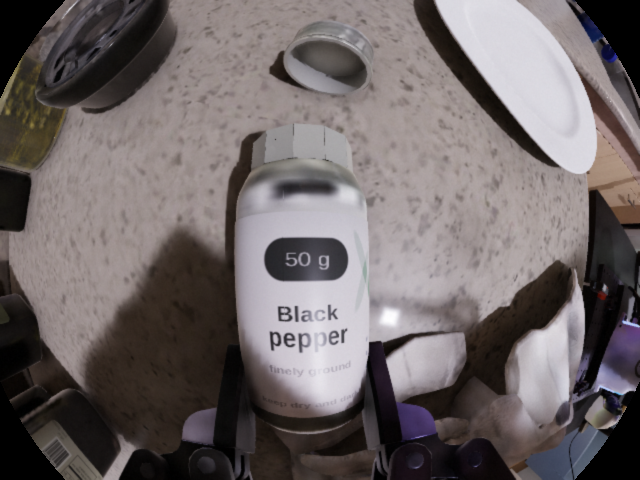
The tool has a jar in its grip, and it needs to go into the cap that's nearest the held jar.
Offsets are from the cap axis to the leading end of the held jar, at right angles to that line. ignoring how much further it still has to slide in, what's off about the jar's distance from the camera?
it's too close

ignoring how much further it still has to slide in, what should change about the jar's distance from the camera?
make it farther

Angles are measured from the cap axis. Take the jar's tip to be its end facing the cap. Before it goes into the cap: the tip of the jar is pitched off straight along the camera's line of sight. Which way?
Away from the lens

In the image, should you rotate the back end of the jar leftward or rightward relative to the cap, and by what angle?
Leftward, 13.5°

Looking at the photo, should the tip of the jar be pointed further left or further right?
It should be pointed further right.
